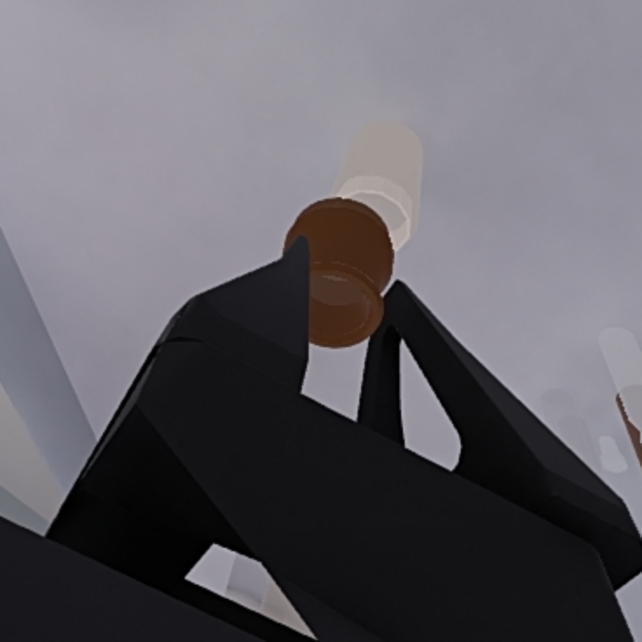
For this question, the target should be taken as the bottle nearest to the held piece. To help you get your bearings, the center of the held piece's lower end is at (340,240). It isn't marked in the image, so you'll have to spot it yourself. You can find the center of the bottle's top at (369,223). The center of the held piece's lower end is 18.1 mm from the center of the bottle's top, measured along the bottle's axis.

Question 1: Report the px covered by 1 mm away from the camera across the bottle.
1.9
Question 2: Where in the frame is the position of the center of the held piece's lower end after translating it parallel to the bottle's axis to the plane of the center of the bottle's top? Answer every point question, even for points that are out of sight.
(349,212)
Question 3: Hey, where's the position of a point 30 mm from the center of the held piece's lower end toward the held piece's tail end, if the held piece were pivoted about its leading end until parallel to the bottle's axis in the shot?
(320,304)
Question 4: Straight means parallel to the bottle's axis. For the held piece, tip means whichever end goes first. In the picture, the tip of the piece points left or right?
left
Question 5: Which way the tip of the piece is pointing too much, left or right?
It points too much to the left.
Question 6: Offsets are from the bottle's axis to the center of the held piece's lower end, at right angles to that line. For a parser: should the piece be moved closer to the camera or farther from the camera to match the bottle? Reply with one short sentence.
It should be moved farther from the camera.
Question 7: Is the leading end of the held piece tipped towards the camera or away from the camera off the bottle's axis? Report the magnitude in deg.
away, 5°
